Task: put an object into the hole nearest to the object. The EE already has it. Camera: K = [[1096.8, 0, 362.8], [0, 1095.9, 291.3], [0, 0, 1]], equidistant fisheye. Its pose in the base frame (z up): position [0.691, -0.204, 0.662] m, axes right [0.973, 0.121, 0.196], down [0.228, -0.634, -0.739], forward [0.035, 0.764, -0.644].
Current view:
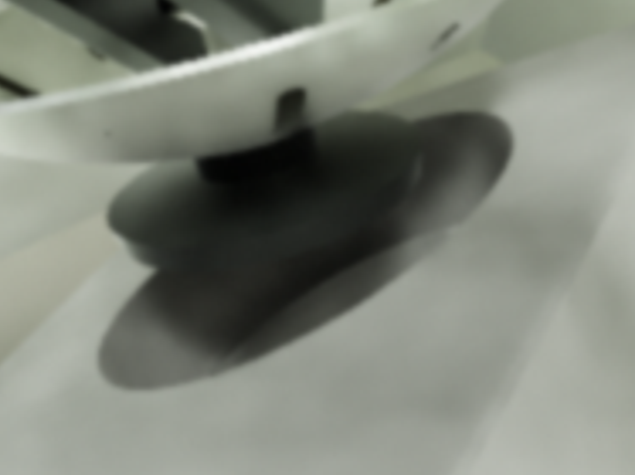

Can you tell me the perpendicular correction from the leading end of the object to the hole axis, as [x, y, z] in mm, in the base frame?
[0.1, 1.0, -0.2]

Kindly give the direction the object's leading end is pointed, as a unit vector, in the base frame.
[0.42, -0.18, -0.89]

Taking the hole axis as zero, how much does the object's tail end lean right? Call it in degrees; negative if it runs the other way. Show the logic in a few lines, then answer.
Leading end at (269, 197)
20 mm back along its center line: (230, 52)
If it were straight, that would be at (190, 66)
The difference has a component of 41.1 px right
At about 8.04 px/mm, that's 41.1 / 8.04 = 5.1 mm
Its tail end leans asin(5.1 / 20) = 15° that way, so its leading end points left
Answer: 15

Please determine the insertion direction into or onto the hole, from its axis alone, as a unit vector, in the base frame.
[0.66, -0.17, -0.74]

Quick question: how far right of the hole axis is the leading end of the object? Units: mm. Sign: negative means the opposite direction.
-0.4

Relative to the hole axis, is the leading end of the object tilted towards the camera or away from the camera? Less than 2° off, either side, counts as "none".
Away

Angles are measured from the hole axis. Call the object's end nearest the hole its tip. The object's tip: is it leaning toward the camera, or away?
away

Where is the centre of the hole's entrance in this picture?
(297, 237)

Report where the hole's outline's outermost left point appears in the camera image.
(96, 360)

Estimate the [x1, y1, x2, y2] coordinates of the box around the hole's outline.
[97, 111, 512, 388]

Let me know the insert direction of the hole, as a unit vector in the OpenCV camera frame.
[0.47, 0.80, 0.37]

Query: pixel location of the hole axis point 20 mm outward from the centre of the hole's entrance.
(220, 109)

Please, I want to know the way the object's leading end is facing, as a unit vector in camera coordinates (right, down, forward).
[0.21, 0.87, 0.45]

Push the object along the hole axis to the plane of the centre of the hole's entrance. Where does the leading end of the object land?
(295, 240)
